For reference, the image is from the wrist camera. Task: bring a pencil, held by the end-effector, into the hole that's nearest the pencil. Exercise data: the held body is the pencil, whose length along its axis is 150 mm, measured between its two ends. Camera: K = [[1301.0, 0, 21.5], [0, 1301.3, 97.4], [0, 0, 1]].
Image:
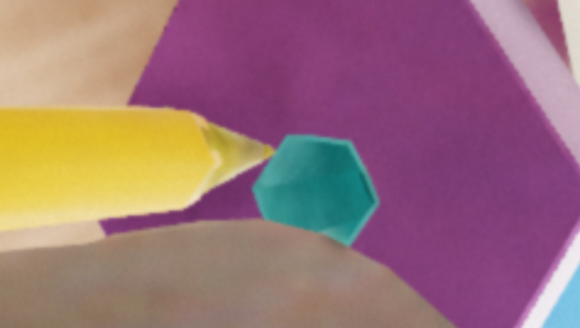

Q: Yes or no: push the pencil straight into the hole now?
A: No. Tilt the pencil's tail end 8 deg closer to the camera, pivoting on its leading end. Shift the pencil 4.4 mm down in the image and 2.0 mm closer to the camera. Then push it straight in.
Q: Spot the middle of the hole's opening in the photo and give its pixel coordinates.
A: (314, 195)
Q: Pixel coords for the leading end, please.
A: (273, 151)
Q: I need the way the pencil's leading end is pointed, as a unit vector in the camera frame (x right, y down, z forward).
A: [0.60, 0.01, 0.80]
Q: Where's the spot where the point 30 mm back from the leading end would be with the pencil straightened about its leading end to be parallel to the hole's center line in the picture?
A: (136, 166)
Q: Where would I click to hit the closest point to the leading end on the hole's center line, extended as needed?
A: (305, 197)
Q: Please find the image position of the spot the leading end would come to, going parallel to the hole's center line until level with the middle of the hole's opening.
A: (283, 150)
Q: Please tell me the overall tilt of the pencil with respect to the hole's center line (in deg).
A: 9 deg
